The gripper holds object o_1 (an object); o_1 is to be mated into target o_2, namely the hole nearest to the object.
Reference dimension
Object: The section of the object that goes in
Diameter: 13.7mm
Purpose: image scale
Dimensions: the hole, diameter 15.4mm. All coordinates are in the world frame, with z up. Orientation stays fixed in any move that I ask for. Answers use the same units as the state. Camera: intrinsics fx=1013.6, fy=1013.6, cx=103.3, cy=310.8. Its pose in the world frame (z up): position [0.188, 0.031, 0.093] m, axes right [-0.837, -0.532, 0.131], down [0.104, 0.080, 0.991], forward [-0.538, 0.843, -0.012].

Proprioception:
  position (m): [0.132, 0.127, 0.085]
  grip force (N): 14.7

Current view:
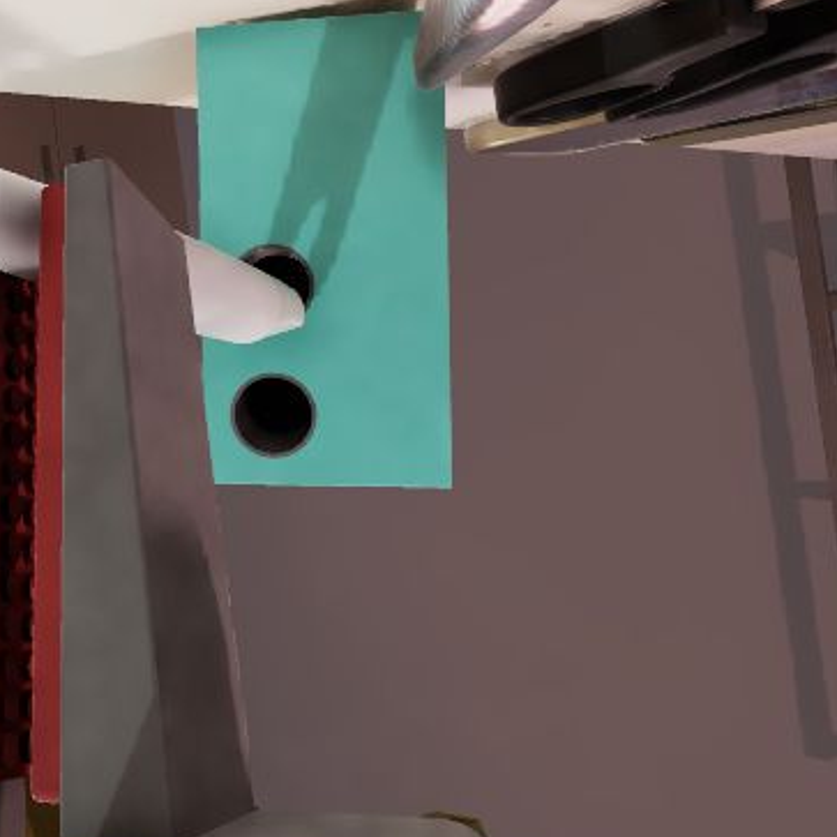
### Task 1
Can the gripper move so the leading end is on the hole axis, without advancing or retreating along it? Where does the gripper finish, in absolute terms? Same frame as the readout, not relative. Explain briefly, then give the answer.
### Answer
Now at [0.132, 0.127, 0.085]
Move by [0.001, 0.001, -0.006]
x: 0.132 + 0.001 = 0.133
y: 0.127 + 0.001 = 0.128
z: 0.085 - 0.006 = 0.079
=> [0.133, 0.128, 0.079]
